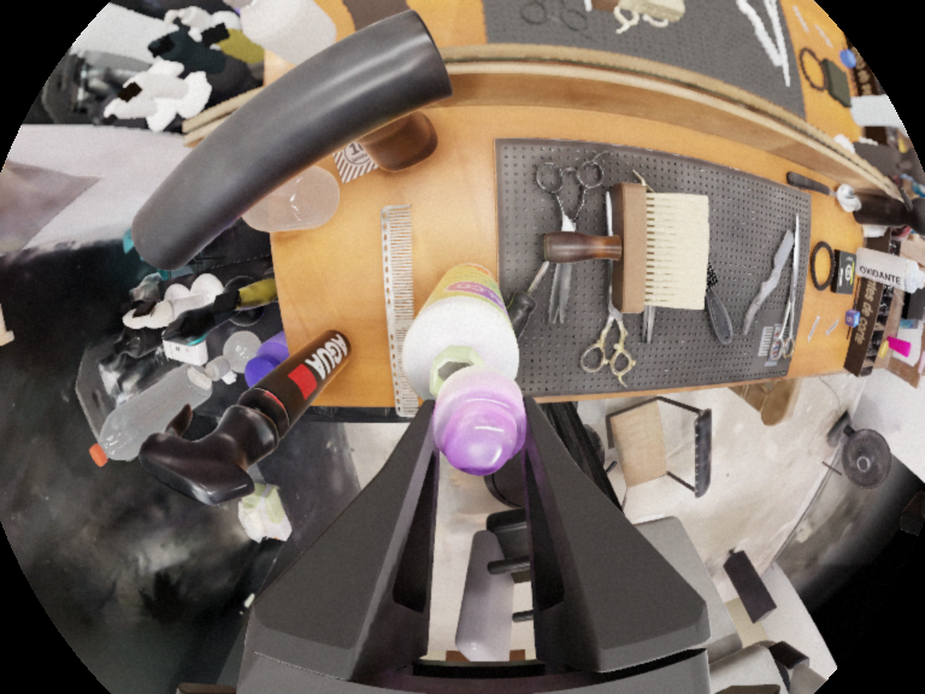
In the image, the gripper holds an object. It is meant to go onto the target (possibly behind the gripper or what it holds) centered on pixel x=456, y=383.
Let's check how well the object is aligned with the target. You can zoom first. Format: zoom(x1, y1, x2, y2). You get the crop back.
zoom(380, 310, 560, 490)
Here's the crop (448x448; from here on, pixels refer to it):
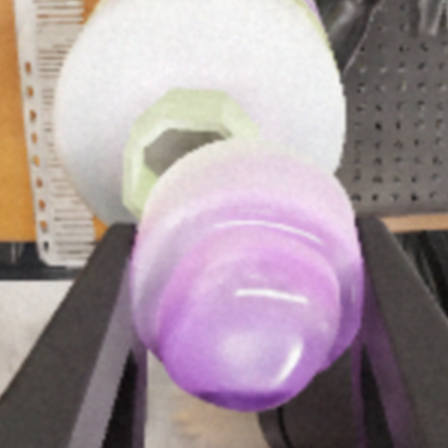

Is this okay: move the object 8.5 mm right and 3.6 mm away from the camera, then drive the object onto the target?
No. That move goes the wrong way. Shift the object 8.5 mm left and 3.6 mm away from the camera. Then slide it straight on.

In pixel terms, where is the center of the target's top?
(190, 184)

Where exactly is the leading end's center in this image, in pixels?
(248, 231)

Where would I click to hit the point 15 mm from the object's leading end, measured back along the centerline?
(246, 293)

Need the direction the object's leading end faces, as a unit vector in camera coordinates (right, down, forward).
[0.06, -0.33, 0.94]

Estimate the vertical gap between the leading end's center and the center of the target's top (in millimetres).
20.3

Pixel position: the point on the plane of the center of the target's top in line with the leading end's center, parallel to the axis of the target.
(247, 166)
